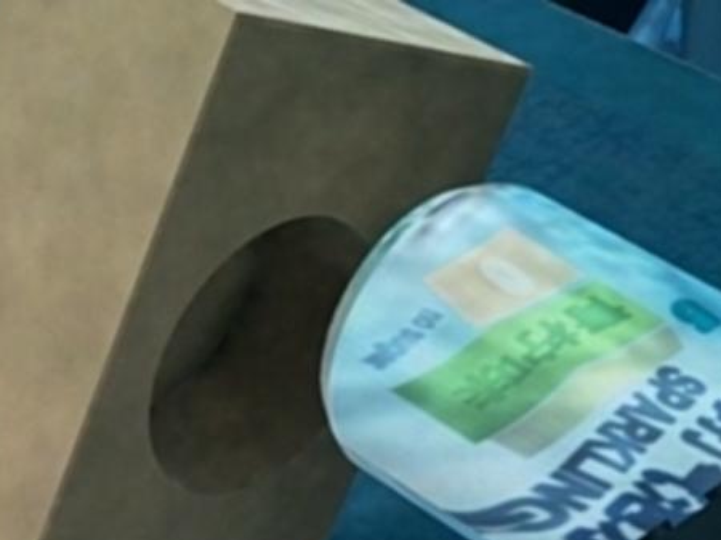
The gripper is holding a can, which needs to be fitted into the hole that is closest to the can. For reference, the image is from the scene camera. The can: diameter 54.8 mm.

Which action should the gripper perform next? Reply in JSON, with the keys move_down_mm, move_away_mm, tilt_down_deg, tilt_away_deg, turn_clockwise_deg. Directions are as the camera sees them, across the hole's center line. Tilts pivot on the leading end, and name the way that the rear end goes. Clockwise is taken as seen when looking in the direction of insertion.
{"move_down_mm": 20.6, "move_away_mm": -4.0, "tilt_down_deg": 0, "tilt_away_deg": -2, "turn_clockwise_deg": 0}
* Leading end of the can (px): (418, 314)
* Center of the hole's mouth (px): (265, 359)
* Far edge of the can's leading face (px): (478, 354)
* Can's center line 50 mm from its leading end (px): (638, 447)
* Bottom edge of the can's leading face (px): (341, 433)
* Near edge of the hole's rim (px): (183, 311)
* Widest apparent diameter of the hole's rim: 312 px
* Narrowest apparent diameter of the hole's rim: 181 px
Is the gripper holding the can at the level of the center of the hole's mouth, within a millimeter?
No
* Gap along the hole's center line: 20 mm
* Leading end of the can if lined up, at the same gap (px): (342, 408)
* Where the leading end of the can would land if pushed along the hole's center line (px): (339, 267)
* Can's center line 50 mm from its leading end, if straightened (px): (635, 444)
